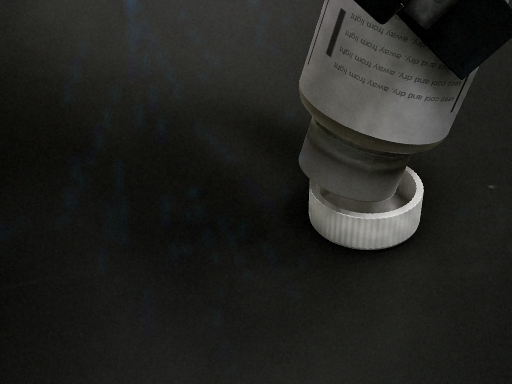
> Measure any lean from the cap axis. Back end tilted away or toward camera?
away
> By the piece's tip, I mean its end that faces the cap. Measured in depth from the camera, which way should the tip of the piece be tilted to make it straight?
Away from the camera
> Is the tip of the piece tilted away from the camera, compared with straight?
No
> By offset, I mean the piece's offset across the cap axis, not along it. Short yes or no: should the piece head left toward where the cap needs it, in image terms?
No
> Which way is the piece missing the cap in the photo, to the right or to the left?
It's missing it to the left.
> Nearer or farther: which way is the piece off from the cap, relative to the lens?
Nearer
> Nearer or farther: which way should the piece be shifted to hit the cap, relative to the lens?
Farther
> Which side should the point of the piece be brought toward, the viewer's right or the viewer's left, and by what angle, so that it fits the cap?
The viewer's right, 15.5°
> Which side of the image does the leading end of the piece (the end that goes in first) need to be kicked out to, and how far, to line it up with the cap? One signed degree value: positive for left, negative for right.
-15.5°
